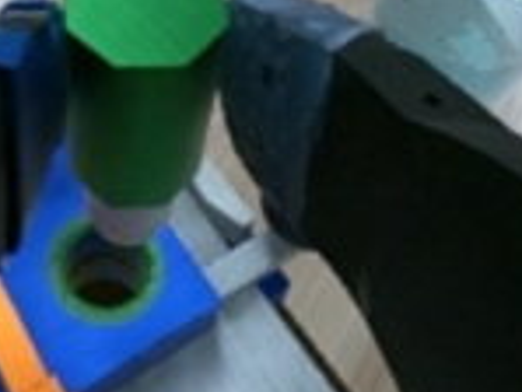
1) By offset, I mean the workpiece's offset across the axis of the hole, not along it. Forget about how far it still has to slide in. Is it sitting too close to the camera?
Yes
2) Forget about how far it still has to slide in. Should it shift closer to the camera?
No
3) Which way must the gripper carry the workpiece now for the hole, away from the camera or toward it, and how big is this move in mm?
Away from the camera, 3.2 mm.
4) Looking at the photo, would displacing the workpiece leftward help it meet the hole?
Yes
